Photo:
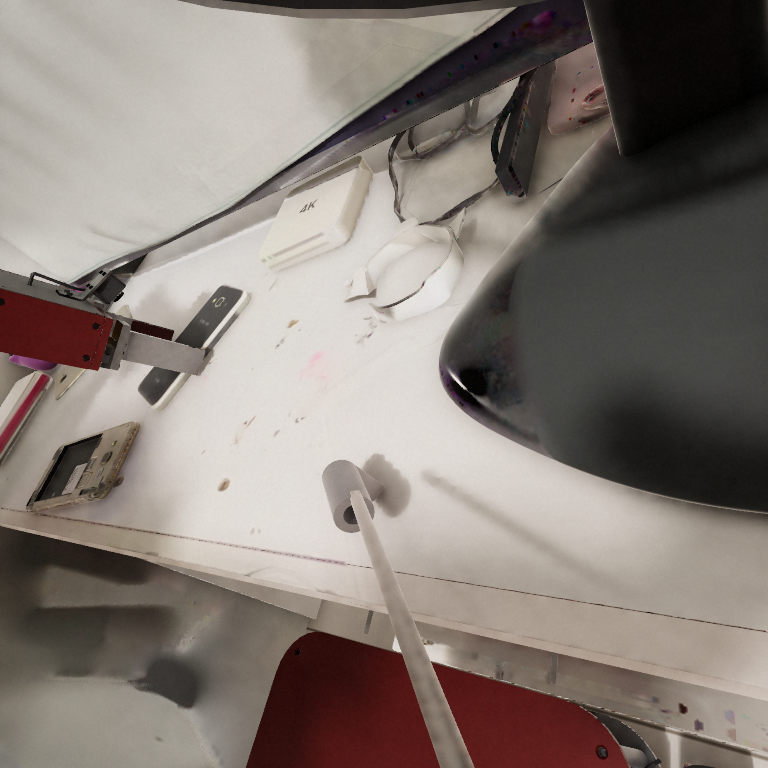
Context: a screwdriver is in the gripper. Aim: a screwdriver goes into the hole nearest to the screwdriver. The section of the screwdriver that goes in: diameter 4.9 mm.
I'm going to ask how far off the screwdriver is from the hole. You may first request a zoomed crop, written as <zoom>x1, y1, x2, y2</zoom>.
<zoom>260, 390, 440, 570</zoom>
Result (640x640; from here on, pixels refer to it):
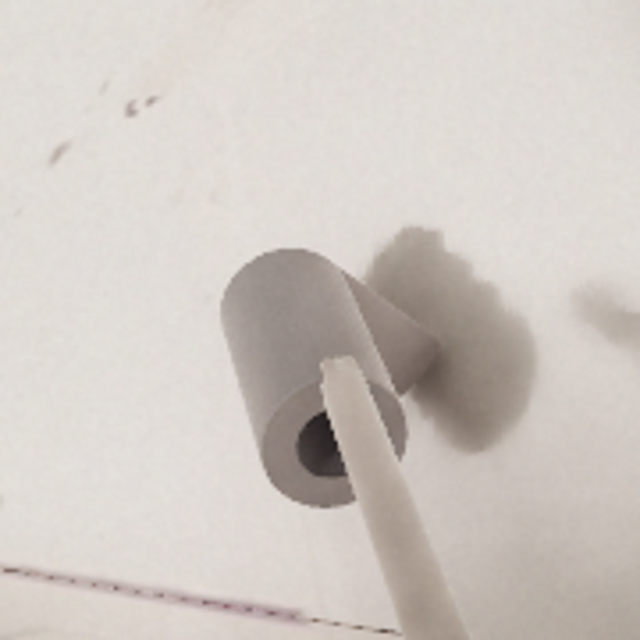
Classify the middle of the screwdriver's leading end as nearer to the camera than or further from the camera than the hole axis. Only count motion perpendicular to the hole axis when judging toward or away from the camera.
Nearer
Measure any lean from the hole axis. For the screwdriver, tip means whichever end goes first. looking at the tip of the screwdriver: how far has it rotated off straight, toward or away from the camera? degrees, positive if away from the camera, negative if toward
+10.2°
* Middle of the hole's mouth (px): (335,443)
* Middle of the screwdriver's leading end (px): (333,361)
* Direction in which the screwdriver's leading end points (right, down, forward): [-0.19, -0.13, 0.97]
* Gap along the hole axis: 12.9 mm
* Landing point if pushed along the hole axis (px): (311,307)
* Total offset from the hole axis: 18.9 mm
